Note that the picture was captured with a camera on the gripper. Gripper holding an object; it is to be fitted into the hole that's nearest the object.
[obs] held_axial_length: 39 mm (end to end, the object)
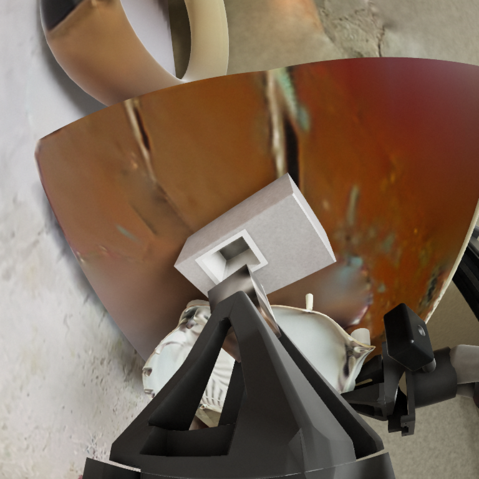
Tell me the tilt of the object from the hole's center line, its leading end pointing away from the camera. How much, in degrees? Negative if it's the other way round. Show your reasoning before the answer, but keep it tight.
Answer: Leading end at [235, 289]
10 mm back along its center line: [237, 300]
If it were straight, that would be at [233, 302]
The difference has a component of 2.6 px closer to the camera
At about 1.28 px/mm, that's 2.6 / 1.28 = 2.0 mm
Its tail end leans asin(2.0 / 10) = 12° that way, so its leading end points farther from the camera
Answer: 12
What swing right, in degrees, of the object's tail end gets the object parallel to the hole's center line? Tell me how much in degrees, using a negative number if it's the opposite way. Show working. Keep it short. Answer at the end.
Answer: Leading end at [235, 289]
10 mm back along its center line: [237, 300]
If it were straight, that would be at [233, 302]
The difference has a component of 3.5 px right
At about 1.96 px/mm, that's 3.5 / 1.96 = 1.8 mm
Its tail end leans asin(1.8 / 10) = 10° that way, so its leading end points left
Answer: -10
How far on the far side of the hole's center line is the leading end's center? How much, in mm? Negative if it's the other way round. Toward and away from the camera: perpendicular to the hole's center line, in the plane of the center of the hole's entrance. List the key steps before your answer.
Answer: Leading end at [235, 289], hole at [231, 262]
Gap along the axis ≈ 16.6 mm
Pushed straight in, it lands at [238, 269]
Its miss has a component of 6.1 px farther from the camera
Scale that way ≈ 1.29 px/mm
Offset = 6.1 / 1.29 = 4.7 mm
Answer: 4.7
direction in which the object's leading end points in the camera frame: [-0.11, -0.39, 0.91]
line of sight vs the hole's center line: 40 deg
